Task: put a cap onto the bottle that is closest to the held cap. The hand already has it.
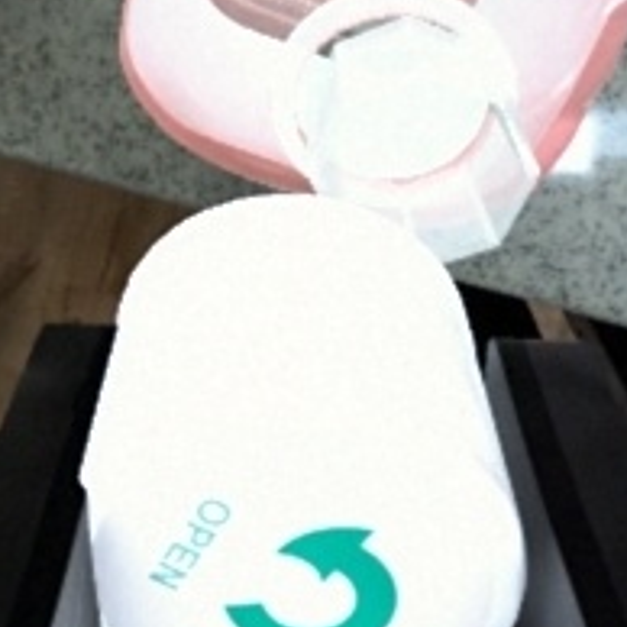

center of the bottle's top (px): (423, 173)
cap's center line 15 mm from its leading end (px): (288, 481)
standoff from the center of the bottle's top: 20 mm
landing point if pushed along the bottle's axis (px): (294, 223)

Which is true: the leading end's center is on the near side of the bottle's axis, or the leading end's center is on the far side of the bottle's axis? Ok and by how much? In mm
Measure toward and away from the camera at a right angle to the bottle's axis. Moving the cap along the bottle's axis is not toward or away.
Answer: 5 mm to the far side

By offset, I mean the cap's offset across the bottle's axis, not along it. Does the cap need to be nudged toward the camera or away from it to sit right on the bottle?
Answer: Toward it

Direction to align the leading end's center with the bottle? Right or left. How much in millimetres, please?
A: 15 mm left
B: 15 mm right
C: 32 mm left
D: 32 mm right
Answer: B

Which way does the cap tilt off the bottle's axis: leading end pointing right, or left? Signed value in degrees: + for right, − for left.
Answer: -0.2
